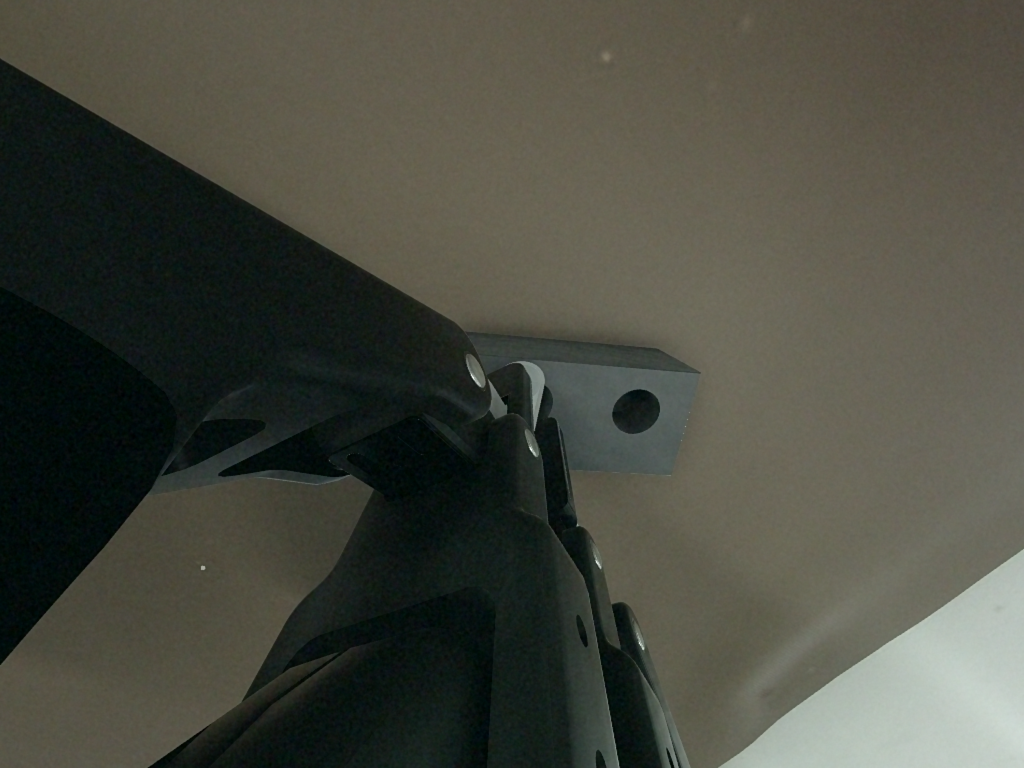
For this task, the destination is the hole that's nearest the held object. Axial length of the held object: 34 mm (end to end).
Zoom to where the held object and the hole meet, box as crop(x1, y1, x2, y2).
crop(410, 280, 600, 470)
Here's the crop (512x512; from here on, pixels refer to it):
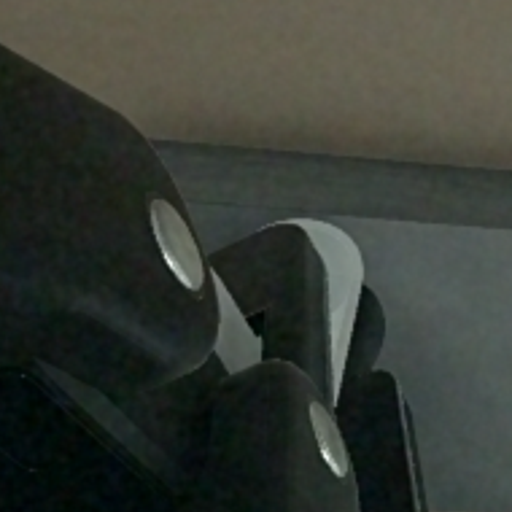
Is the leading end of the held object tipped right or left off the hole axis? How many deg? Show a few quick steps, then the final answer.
Leading end at (301, 273)
10 mm back along its center line: (290, 313)
If it were straight, that would be at (309, 301)
The difference has a component of 21.5 px left
At about 8.55 px/mm, that's 21.5 / 8.55 = 2.5 mm
Its tail end leans asin(2.5 / 10) = 14° that way, so its leading end points right
So: right, 14°
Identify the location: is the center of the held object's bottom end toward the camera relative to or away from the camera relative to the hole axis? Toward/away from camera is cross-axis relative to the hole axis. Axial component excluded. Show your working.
Leading end at (301, 273), hole at (320, 335)
Gap along the axis ≈ 3.4 mm
Pushed straight in, it lands at (299, 264)
Its miss has a component of 73.4 px toward the camera
Scale that way ≈ 7.09 px/mm
Offset = 73.4 / 7.09 = 10.4 mm
So: toward
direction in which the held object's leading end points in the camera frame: [0.16, -0.48, 0.86]
